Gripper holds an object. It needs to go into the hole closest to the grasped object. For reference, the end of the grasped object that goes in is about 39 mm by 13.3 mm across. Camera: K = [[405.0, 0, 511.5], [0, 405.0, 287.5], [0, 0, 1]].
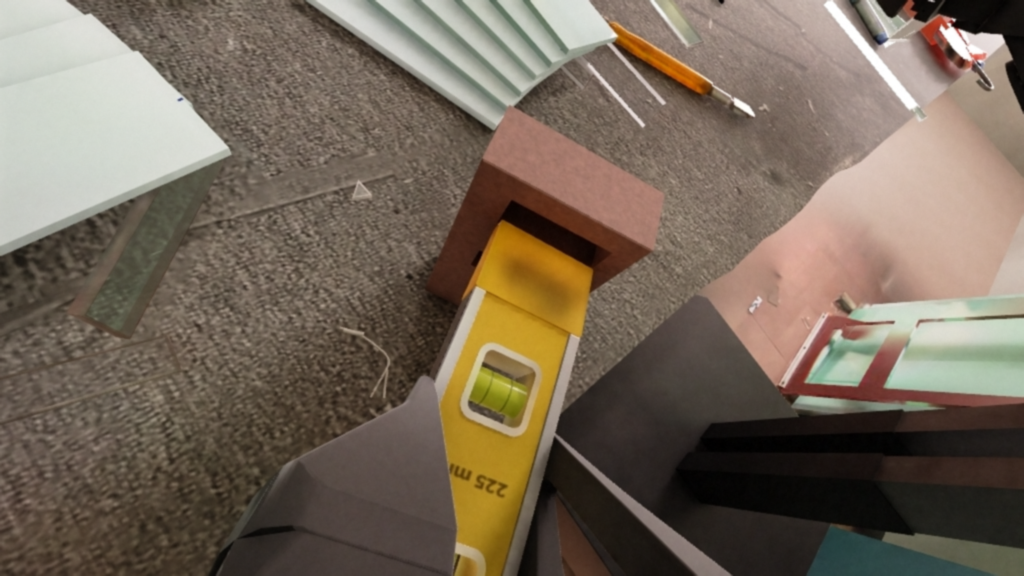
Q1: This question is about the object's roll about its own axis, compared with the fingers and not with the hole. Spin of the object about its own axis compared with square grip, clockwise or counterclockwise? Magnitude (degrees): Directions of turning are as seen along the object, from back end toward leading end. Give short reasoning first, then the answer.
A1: Across its leading end, its midline runs from (497, 223) to (587, 273)
Square in the fingers, that would run from (498, 222) to (586, 273)
So it's rolled about 2° counterclockwise
So: Counterclockwise, 2 degrees
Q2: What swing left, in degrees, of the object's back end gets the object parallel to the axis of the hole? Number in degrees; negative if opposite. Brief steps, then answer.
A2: Leading end at (544, 249)
50 mm back along its center line: (499, 374)
If it were straight, that would be at (499, 374)
The difference has a component of 0.1 px right
At about 3.19 px/mm, that's 0.1 / 3.19 = 0.0 mm
Its back end leans asin(0.0 / 50) = 0° that way
So: 0
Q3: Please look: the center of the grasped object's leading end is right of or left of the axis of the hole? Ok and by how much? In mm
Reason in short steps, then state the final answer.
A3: Leading end at (544, 249), hole at (553, 237)
Gap along the axis ≈ 5.0 mm
Pushed straight in, it lands at (547, 238)
Its miss has a component of 5.1 px left
Scale that way ≈ 2.68 px/mm
Offset = 5.1 / 2.68 = 1.9 mm
So: Left, 1.9 mm
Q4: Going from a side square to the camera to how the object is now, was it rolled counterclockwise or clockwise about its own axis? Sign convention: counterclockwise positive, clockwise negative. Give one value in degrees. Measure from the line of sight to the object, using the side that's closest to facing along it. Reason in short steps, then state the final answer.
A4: Across its leading end, its midline runs from (497, 223) to (587, 273)
Square to the camera, that would run from (494, 231) to (594, 266)
So it's rolled about 16° clockwise
So: -16
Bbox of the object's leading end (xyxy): [494, 218, 593, 276]
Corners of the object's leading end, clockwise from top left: (502, 218), (593, 268), (582, 276), (494, 229)
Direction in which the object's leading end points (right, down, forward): [0.31, -0.83, 0.46]
